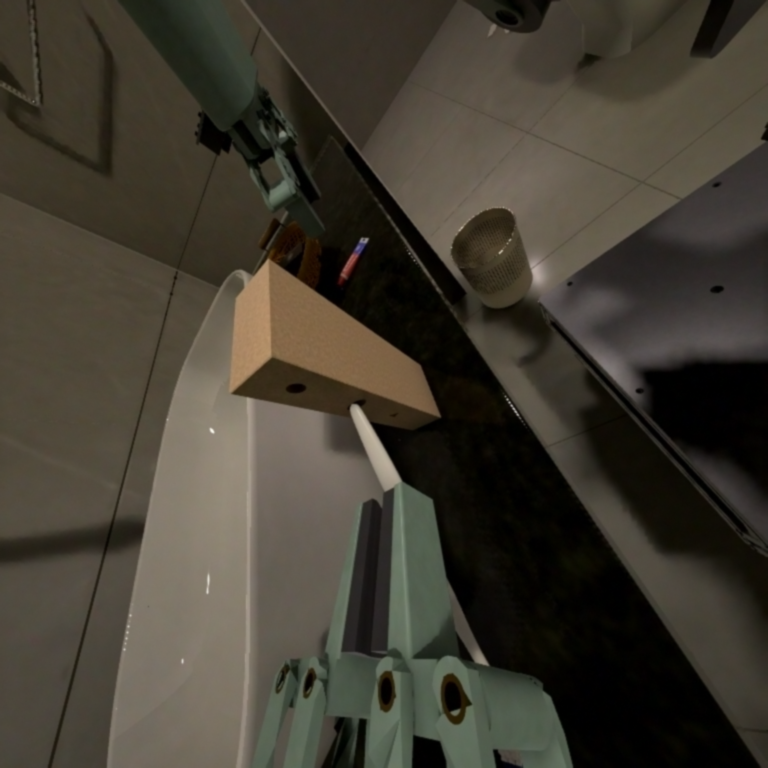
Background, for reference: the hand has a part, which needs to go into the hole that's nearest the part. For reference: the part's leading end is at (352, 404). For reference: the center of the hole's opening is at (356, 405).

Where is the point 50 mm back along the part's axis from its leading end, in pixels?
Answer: (394, 489)
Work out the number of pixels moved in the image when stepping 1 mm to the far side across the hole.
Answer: 0.7
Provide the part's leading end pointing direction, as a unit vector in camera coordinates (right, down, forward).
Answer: [-0.46, -0.86, 0.21]
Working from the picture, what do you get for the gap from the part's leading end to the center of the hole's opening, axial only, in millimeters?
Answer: 1.0 mm
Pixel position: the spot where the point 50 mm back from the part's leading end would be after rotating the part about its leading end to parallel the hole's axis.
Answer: (372, 500)
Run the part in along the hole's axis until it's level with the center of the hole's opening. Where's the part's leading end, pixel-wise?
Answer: (352, 402)
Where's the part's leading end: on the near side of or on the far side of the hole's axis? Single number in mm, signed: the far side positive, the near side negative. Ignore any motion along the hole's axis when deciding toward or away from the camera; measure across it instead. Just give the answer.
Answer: -4.3
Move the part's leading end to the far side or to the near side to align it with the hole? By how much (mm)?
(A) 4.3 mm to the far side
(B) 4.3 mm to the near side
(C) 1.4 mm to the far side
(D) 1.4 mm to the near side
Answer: A
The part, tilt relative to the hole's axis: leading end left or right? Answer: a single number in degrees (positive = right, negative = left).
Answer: -14
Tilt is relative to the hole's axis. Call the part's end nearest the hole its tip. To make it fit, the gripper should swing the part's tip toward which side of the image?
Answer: Right
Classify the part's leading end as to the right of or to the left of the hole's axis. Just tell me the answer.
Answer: left
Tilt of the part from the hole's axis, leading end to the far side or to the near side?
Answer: near side
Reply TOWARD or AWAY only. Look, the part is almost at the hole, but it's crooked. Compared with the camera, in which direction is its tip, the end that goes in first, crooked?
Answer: TOWARD
